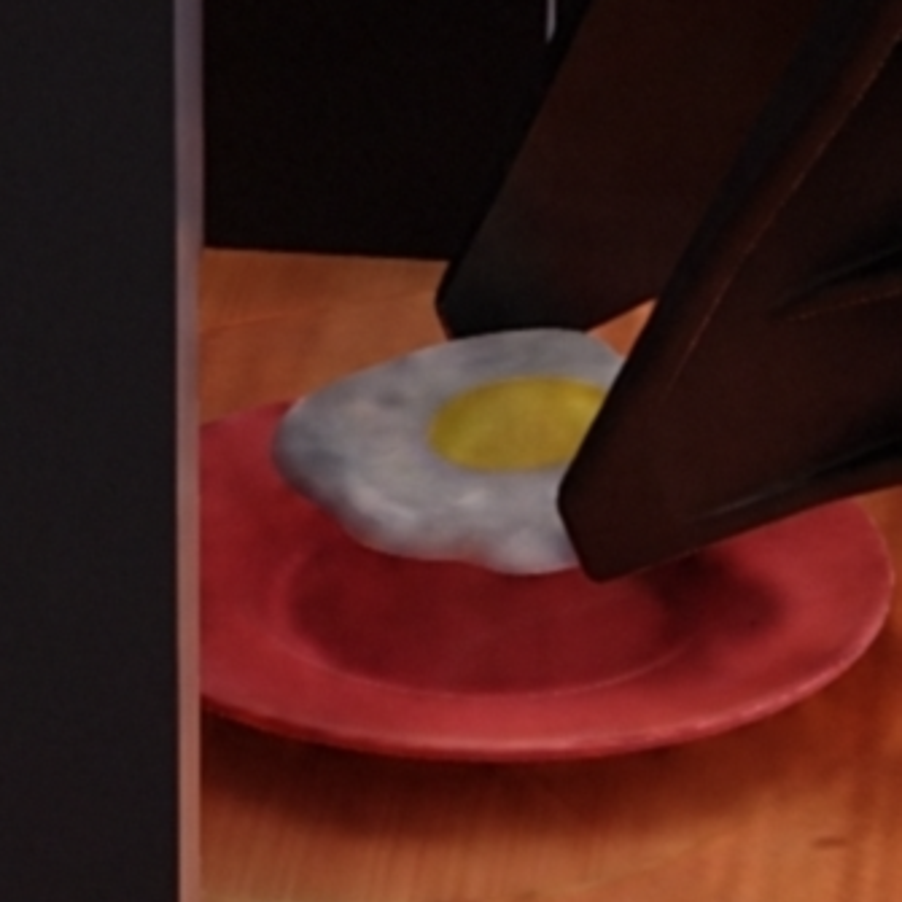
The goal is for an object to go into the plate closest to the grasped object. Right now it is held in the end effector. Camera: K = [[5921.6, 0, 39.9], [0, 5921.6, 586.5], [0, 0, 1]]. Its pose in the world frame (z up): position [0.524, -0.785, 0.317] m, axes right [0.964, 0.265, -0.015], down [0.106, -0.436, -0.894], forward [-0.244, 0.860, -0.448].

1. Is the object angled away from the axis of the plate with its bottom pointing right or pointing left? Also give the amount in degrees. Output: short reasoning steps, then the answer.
Bottom at (528,473)
10 mm back along its center line: (523,395)
If it were straight, that would be at (530,394)
The difference has a component of 6.7 px left
At about 8.78 px/mm, that's 6.7 / 8.78 = 0.8 mm
Its back end leans asin(0.8 / 10) = 5° that way, so its bottom points right
Answer: 5° right
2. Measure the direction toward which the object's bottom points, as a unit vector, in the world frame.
[0.07, 0.03, -1.00]
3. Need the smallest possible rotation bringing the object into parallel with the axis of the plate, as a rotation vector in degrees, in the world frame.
[-1, 4, 0]
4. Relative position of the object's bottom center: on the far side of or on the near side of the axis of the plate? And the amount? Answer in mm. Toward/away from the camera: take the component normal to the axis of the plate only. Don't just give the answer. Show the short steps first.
Bottom at (528,473), plate at (479,551)
Gap along the axis ≈ 10.5 mm
Pushed straight in, it lands at (526,555)
Its miss has a component of 2.7 px to the near side
Scale that way ≈ 3.82 px/mm
Offset = 2.7 / 3.82 = 0.7 mm
Answer: 0.7 mm to the near side
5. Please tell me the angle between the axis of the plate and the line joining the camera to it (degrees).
64
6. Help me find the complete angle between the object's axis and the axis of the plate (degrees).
4
